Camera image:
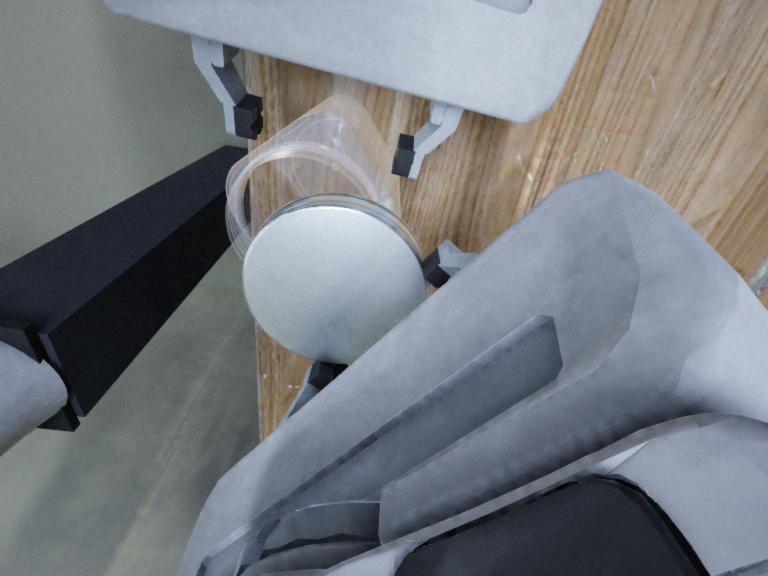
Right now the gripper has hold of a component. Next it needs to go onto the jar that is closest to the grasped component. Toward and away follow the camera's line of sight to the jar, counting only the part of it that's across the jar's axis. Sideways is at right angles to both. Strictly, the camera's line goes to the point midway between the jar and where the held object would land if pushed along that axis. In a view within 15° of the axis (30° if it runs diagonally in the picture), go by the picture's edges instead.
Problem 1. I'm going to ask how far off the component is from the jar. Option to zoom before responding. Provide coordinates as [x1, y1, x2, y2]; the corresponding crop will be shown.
[160, 80, 550, 470]
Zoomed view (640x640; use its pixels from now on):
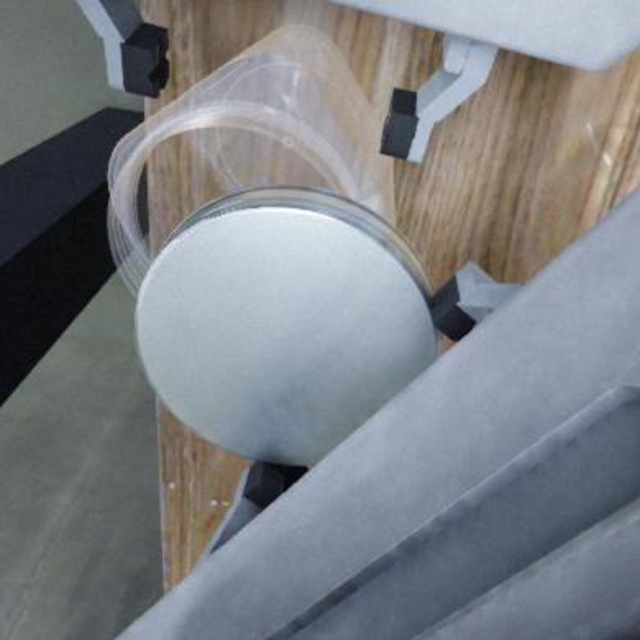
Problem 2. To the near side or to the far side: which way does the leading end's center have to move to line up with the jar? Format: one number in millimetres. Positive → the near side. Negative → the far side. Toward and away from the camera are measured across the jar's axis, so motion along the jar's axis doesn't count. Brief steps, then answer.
Leading end at (294, 325), jar at (233, 250)
Gap along the axis ≈ 20.4 mm
Pushed straight on, it lands at (302, 292)
Its miss has a component of 15.4 px to the far side
Scale that way ≈ 2.83 px/mm
Offset = 15.4 / 2.83 = 5.4 mm
Answer: 5.4
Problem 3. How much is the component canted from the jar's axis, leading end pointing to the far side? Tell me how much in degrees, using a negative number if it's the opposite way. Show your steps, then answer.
If it were straight, the component would be seen about 32° from end-on
It's seen about 31° from end-on
Its rear end leans 32 - 31 = 1° to the near side, so its leading end points to the far side
Answer: 1
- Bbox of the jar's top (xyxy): [105, 121, 357, 353]
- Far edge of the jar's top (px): (202, 346)
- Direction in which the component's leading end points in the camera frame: [0.02, -0.52, 0.85]
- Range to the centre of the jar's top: 19.2 cm
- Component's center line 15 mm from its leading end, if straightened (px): (287, 354)
